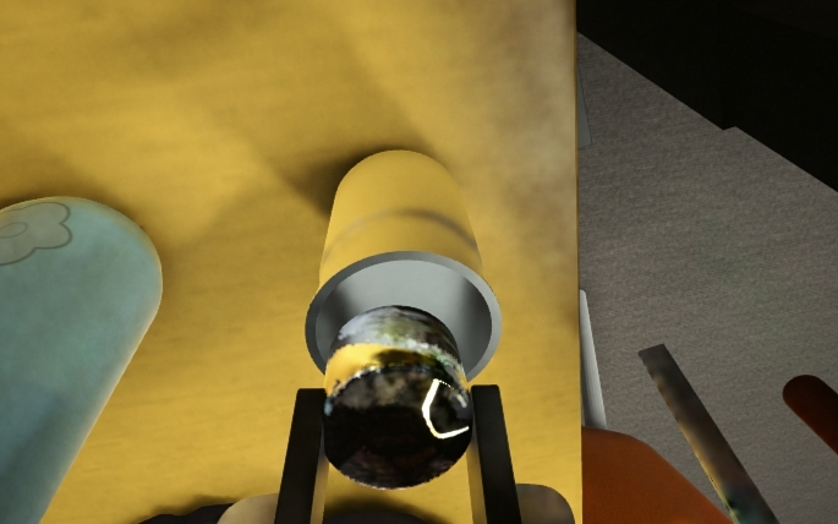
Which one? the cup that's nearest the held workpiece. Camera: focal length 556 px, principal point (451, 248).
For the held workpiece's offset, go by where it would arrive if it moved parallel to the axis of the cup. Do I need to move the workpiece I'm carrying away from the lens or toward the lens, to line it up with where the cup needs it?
I need to move it toward the lens.

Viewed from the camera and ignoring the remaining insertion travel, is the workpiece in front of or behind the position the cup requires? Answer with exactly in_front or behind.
behind

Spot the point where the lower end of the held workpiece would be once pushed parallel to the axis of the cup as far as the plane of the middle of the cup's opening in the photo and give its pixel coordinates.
(393, 343)

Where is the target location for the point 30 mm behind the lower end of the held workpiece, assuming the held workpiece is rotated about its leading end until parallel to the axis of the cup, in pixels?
(396, 448)

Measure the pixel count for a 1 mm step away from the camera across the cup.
2.6

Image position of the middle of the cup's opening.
(405, 332)

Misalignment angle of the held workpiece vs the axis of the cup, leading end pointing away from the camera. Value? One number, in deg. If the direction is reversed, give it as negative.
9

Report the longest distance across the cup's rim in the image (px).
176 px

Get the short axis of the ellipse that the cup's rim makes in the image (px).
135 px

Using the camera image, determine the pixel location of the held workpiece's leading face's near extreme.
(391, 304)

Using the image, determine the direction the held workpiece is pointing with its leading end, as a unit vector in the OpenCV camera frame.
[-0.13, -0.39, 0.91]

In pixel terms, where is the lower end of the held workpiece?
(394, 361)

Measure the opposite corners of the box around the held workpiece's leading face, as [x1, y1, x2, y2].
[327, 304, 458, 414]

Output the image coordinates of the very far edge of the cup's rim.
(407, 394)

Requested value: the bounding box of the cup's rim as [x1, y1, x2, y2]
[315, 258, 491, 394]

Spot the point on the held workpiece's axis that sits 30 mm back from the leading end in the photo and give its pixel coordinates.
(398, 433)

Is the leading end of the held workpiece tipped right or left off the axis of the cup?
Left

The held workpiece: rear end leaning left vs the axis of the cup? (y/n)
No
